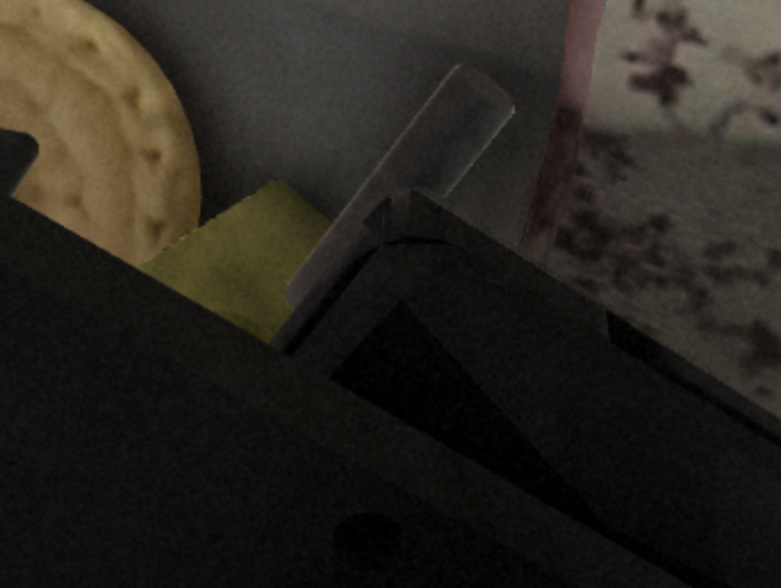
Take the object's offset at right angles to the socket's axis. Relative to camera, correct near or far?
Near

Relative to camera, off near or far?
Far

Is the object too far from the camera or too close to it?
Too far from the camera, by 8.1 mm.

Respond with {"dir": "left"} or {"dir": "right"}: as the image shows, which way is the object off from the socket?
{"dir": "right"}
